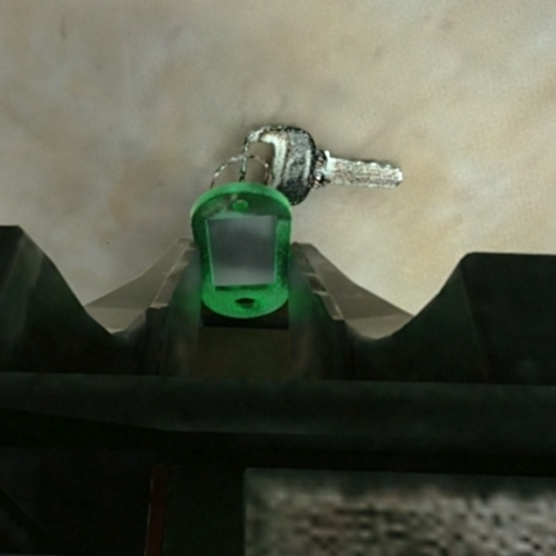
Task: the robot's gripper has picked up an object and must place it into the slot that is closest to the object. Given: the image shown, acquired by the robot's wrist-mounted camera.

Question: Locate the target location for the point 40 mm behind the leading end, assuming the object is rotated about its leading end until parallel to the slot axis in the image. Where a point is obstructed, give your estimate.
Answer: (237, 205)
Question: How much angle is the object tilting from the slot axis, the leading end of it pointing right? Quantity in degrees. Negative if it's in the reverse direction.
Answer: -1
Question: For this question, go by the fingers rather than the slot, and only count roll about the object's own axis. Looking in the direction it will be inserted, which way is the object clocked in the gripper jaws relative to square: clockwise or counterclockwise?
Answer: Counterclockwise
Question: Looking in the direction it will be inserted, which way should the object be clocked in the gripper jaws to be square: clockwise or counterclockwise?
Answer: Clockwise
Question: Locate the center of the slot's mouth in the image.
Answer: (245, 321)
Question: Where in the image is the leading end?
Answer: (245, 314)
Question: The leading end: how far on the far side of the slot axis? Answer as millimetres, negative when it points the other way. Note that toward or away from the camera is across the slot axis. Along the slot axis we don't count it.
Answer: 0.3
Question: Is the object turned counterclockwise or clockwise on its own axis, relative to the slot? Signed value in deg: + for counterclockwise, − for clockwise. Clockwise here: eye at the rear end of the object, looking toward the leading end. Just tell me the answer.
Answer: 6
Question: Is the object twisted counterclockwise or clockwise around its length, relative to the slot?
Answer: Counterclockwise
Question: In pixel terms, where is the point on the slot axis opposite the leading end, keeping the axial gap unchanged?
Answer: (244, 315)
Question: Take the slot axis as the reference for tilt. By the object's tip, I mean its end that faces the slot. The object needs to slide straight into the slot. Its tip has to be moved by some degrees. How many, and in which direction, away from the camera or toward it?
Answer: 4 degrees, toward the camera.
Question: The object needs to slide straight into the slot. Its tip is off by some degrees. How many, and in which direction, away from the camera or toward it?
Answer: 4 degrees, away from the camera.
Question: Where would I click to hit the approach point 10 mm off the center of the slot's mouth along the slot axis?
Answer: (243, 298)
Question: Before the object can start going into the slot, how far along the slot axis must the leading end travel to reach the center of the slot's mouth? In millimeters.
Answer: 2.8 mm
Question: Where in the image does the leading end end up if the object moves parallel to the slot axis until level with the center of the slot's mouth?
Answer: (246, 320)
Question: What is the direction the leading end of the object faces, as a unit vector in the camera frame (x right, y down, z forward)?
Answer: [0.06, 0.62, 0.78]
